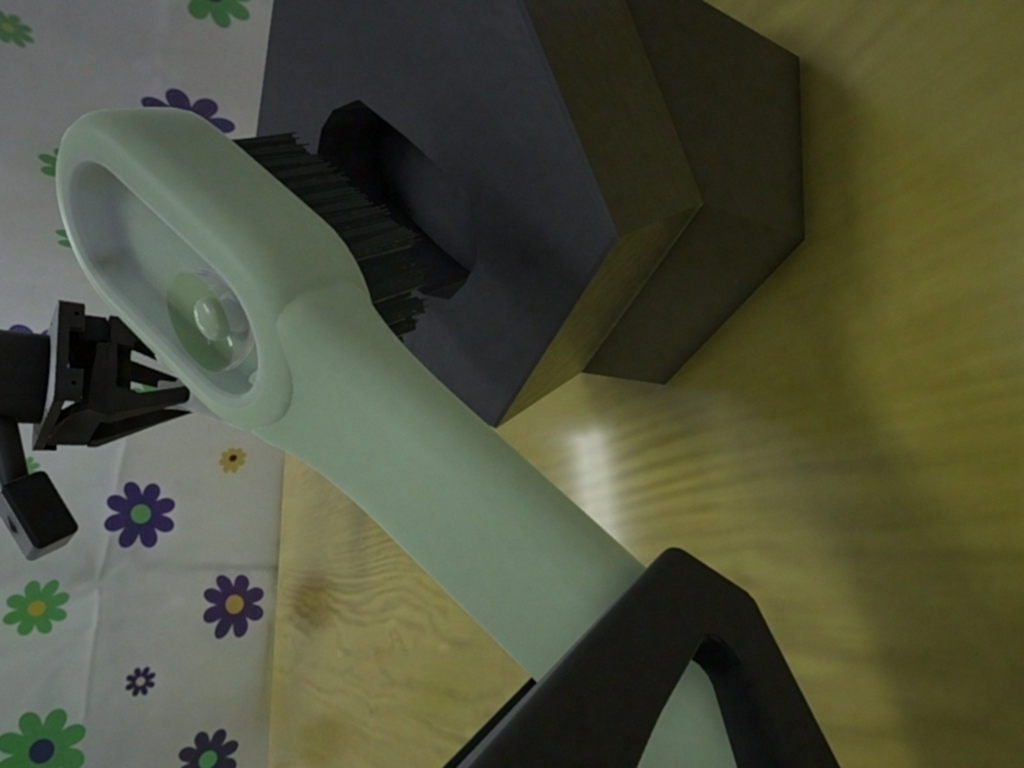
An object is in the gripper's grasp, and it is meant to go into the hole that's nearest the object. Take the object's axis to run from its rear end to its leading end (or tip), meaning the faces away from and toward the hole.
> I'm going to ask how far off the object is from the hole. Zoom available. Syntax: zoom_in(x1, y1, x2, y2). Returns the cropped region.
zoom_in(20, 0, 650, 630)
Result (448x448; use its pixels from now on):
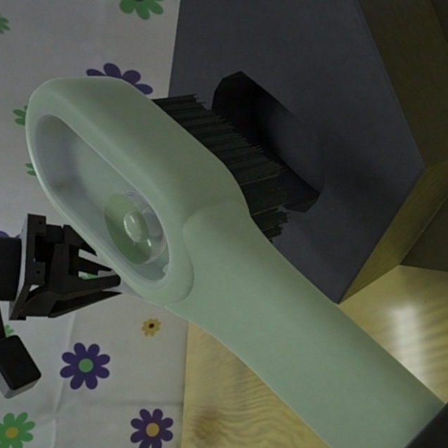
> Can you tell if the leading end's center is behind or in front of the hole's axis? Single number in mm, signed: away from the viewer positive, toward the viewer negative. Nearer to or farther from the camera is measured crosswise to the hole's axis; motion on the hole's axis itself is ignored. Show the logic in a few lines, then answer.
Leading end at (226, 169), hole at (264, 142)
Gap along the axis ≈ 23.0 mm
Pushed straight in, it lands at (280, 156)
Its miss has a component of 12.1 px toward the viewer
Scale that way ≈ 1.92 px/mm
Offset = 12.1 / 1.92 = 6.3 mm
Final answer: -6.3
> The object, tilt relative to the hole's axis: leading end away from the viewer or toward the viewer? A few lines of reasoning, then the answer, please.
If it were straight, the object would be seen about 54° from end-on
It's seen about 49° from end-on
Its rear end leans 54 - 49 = 5° toward the viewer, so its leading end points away from the viewer
Final answer: away
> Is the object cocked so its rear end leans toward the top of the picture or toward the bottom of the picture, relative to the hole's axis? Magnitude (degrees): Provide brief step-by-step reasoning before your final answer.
Leading end at (226, 169)
30 mm back along its center line: (138, 190)
If it were straight, that would be at (133, 192)
The difference has a component of 0.6 px toward the top of the picture
At about 4.06 px/mm, that's 0.6 / 4.06 = 0.1 mm
Its rear end leans asin(0.1 / 30) = 0° that way
Final answer: 0 deg
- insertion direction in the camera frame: [0.61, -0.36, 0.70]
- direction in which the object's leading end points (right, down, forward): [0.54, -0.36, 0.76]
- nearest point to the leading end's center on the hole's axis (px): (209, 154)
